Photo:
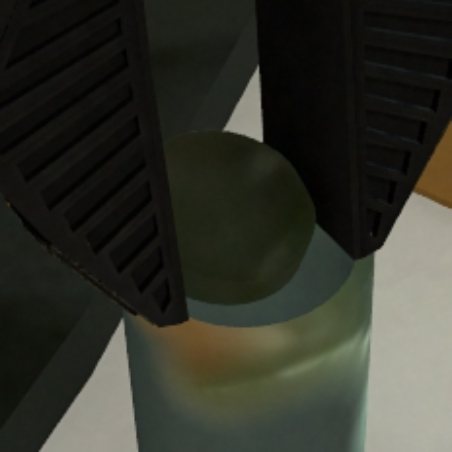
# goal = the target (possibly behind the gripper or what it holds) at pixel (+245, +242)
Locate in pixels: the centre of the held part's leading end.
[215, 229]
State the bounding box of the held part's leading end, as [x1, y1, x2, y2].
[125, 157, 303, 306]
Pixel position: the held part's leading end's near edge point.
[214, 306]
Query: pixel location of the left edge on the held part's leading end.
[124, 219]
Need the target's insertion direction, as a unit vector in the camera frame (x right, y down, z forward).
[0.03, 0.72, 0.69]
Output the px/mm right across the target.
6.8
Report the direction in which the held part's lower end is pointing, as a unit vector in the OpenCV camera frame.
[-0.22, 0.60, 0.77]
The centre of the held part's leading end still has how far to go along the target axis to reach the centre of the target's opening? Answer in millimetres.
7 mm
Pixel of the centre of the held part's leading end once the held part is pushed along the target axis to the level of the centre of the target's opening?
[217, 264]
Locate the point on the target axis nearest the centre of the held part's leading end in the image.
[244, 207]
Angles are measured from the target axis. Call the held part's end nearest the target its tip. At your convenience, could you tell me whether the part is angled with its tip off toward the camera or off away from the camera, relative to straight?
Away
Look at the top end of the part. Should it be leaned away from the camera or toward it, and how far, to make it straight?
Away from the camera, 9 degrees
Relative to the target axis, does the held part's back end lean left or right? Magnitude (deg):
Right, 14°
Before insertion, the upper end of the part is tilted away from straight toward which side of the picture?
Right
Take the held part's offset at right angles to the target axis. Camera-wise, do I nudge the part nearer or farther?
farther
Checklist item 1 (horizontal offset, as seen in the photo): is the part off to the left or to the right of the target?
Left
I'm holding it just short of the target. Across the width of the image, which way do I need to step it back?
To the right.
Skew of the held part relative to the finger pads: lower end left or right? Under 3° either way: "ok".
Left
